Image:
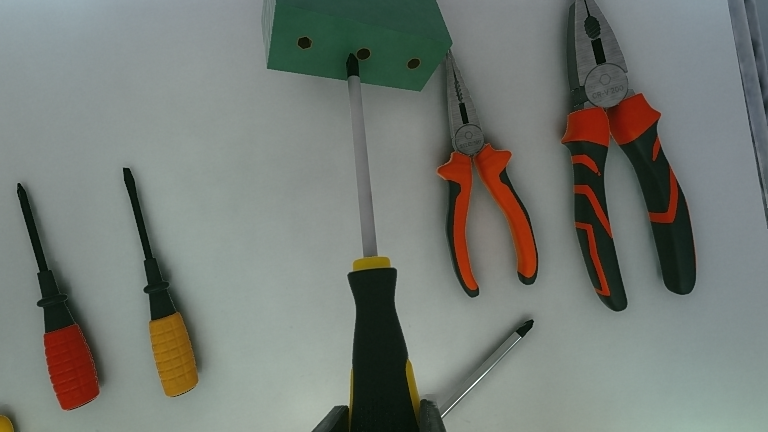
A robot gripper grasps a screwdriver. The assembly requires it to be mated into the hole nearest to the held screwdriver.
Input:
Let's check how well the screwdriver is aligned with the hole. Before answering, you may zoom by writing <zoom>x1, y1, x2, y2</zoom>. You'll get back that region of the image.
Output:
<zoom>310, 20, 410, 120</zoom>
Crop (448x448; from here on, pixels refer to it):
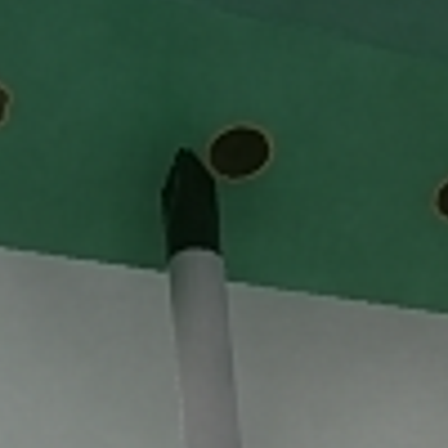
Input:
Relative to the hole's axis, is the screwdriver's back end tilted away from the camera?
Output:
Yes
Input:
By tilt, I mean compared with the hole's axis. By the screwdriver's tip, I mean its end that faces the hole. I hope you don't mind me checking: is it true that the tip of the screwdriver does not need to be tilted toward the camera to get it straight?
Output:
Yes
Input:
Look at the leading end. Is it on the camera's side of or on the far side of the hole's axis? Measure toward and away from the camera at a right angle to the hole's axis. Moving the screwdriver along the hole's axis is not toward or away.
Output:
Camera's side
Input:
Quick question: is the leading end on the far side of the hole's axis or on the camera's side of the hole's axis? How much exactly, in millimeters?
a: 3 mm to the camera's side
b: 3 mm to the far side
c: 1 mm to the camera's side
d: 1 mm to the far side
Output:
a
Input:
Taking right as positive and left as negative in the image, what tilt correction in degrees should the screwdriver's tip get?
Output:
-7°
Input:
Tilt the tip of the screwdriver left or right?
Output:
Left
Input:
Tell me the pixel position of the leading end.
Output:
x=185, y=153
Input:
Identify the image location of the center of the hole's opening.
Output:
x=239, y=153
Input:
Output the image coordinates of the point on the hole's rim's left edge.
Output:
x=209, y=161
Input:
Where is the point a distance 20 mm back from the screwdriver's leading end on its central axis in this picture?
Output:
x=200, y=311
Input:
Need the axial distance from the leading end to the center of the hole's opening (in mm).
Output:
1
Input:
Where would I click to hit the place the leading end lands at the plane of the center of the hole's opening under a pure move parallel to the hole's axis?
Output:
x=184, y=149
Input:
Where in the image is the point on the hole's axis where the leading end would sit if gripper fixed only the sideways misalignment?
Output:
x=240, y=157
